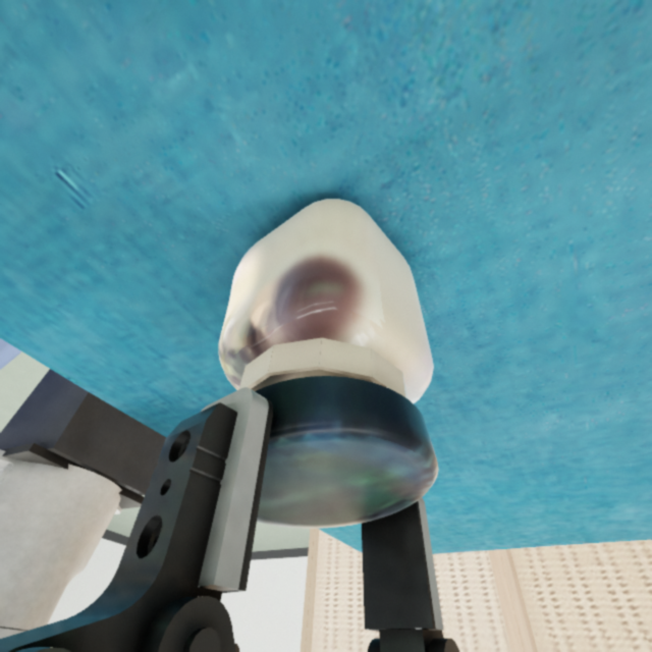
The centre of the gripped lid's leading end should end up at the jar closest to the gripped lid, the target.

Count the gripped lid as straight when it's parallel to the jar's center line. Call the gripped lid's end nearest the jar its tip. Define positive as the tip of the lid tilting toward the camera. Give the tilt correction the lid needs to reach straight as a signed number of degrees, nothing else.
3
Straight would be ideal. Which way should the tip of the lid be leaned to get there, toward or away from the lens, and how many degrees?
Toward the lens, 3°
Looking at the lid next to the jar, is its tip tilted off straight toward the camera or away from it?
Its tip is tilted off away from the camera.
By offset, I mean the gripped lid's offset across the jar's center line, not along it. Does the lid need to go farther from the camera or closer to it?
Farther from the camera, by 5.2 mm.
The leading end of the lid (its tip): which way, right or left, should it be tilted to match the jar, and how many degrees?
Right, 5°
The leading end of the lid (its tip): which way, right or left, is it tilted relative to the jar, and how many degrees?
Left, 5°
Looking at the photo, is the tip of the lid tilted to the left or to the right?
To the left.
